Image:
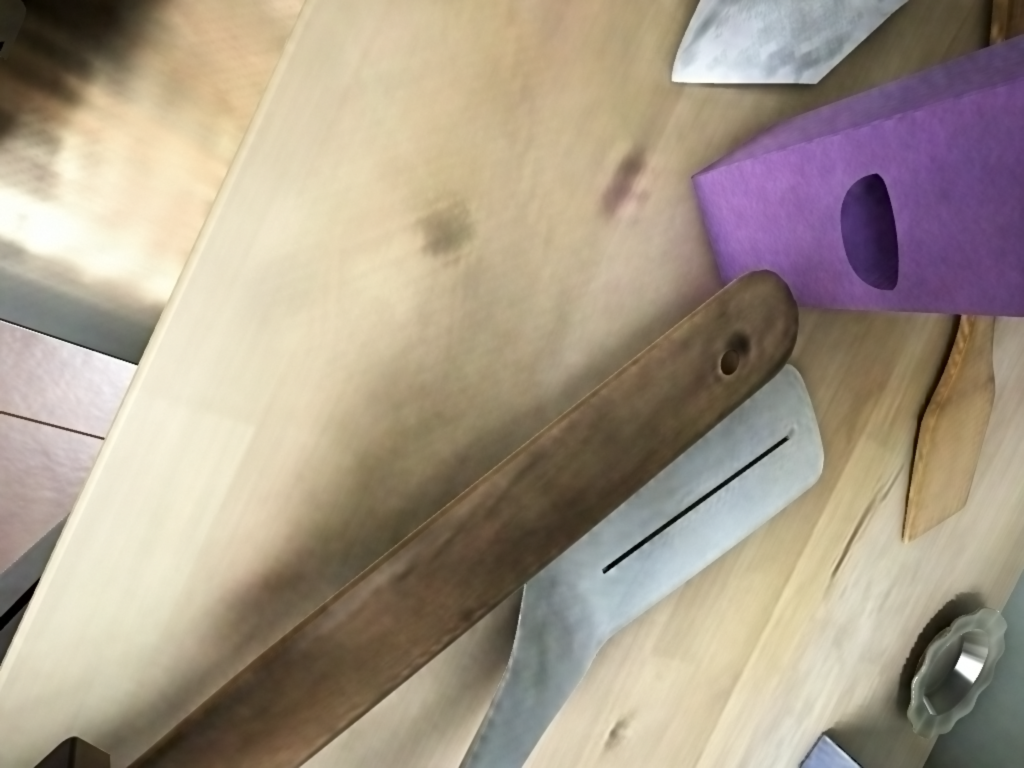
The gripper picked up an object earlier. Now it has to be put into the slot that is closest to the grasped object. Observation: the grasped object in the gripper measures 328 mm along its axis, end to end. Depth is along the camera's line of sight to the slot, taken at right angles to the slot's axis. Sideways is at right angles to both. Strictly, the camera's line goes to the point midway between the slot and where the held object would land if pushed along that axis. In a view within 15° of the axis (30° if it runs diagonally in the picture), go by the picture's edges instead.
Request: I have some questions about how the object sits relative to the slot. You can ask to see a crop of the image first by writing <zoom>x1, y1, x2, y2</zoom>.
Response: <zoom>460, 70, 1000, 610</zoom>
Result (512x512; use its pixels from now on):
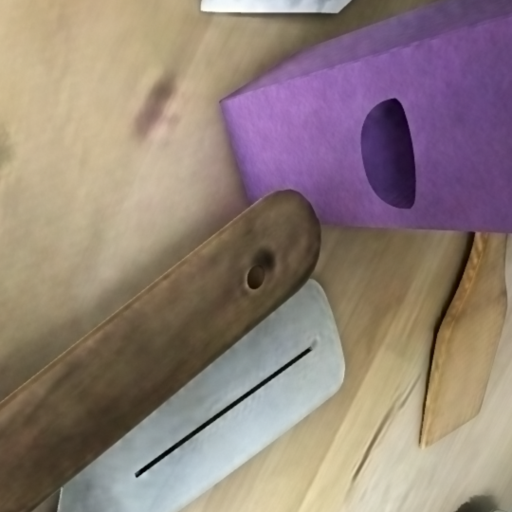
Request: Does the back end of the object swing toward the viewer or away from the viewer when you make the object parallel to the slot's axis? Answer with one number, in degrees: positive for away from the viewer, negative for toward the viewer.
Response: +1
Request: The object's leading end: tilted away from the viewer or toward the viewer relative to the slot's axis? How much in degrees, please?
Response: Away, 1°
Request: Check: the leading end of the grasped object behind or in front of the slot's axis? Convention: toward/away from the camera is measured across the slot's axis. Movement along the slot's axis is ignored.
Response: Behind
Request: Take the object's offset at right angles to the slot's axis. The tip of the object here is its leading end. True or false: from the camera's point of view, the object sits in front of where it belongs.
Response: False
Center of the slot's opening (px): [387, 157]
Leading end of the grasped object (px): [301, 223]
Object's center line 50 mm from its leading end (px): [163, 333]
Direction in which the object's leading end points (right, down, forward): [0.79, -0.56, 0.24]
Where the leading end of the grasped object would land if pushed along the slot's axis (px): [359, 179]
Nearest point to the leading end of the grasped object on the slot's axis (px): [325, 205]
